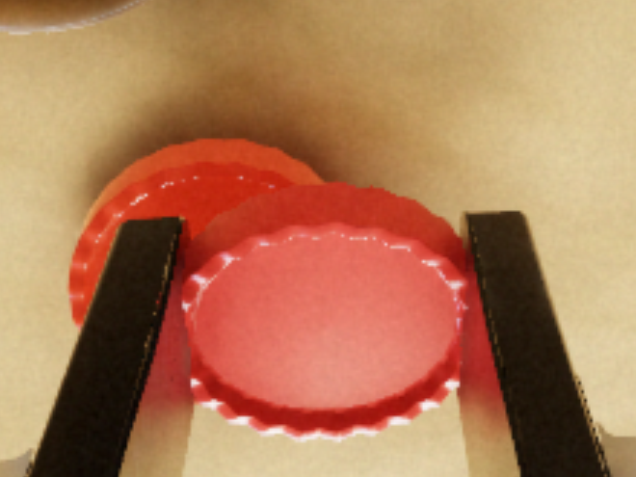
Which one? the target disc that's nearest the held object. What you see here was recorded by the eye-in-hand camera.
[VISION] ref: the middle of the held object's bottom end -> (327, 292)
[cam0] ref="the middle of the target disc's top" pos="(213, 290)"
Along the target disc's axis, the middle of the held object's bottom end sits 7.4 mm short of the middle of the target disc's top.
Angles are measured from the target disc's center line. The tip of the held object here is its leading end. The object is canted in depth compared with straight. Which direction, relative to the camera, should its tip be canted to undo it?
Away from the camera
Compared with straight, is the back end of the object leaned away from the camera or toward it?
Away from the camera
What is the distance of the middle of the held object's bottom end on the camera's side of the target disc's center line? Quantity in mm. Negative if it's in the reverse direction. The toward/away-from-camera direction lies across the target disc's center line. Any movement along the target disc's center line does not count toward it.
4.9
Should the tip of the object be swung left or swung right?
It should be swung left.
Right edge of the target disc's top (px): (356, 288)
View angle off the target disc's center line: 36 degrees
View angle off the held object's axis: 49 degrees
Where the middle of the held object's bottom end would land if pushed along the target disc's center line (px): (325, 250)
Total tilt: 13 degrees
